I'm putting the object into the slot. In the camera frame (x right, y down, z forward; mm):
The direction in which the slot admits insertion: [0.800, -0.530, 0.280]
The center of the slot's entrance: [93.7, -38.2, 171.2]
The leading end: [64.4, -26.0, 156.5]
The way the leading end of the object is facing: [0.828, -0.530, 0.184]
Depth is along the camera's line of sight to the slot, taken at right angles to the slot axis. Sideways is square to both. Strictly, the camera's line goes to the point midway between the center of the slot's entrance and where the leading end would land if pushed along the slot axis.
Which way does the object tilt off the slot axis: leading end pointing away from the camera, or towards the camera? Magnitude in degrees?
6° towards
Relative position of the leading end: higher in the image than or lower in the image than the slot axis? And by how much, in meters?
0.005 m higher
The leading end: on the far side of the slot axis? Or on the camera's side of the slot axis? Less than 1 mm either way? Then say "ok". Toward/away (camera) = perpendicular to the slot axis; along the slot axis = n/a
Camera's side
